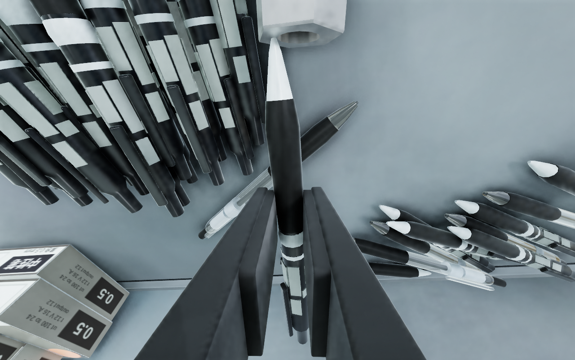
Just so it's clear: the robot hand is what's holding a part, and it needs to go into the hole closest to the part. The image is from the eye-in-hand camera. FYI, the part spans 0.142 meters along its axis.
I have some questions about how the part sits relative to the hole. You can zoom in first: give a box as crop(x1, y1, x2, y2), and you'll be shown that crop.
crop(190, 0, 370, 180)
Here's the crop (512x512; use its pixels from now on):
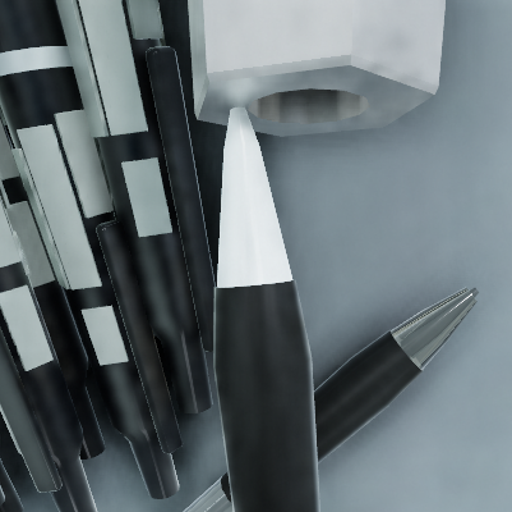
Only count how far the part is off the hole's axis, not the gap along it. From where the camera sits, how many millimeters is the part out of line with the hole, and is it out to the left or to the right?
6.7 mm, to the left
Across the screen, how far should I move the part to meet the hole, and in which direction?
6.7 mm to the right
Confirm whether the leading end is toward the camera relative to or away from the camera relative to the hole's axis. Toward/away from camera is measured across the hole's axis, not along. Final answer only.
toward
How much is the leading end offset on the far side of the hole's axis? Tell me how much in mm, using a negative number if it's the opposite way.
-2.7
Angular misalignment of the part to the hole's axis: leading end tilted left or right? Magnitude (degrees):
left, 4.1°
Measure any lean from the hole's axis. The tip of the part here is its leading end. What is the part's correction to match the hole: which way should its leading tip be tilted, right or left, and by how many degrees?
Right, 4.1 degrees
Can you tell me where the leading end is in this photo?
(237, 109)
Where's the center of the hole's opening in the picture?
(308, 108)
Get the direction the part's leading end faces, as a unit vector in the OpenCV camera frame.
[-0.09, -0.90, -0.42]
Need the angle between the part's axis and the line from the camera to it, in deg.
78.4°
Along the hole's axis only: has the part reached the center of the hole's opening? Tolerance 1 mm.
yes
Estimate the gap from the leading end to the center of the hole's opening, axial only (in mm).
0.6 mm
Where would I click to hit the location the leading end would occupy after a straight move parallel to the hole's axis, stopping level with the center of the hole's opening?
(237, 101)
